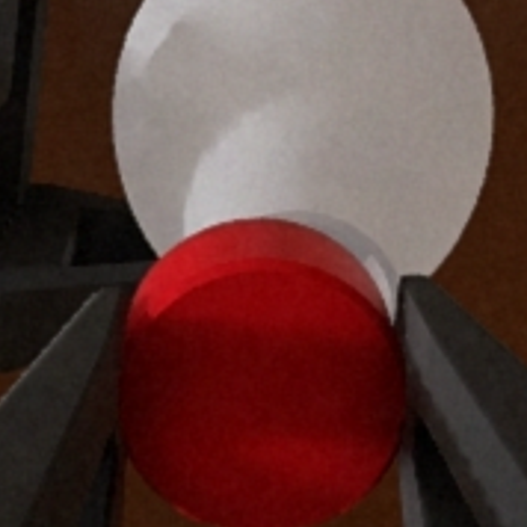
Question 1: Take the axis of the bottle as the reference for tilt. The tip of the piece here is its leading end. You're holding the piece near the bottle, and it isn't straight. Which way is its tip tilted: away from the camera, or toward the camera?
away
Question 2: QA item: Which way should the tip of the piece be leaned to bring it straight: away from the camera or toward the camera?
The tip should be leaned 5° toward the camera.
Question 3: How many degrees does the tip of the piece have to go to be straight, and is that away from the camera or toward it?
5°, toward the camera
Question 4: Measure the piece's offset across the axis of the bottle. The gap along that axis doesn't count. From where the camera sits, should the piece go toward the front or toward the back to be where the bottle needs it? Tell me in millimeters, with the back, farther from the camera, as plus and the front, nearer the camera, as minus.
-3.9 mm
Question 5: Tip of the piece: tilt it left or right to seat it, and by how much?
Right by 4°
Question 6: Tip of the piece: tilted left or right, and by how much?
Left by 4°
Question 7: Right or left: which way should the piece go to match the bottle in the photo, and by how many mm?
Right, 4.3 mm
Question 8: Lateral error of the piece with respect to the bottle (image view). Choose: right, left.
Left
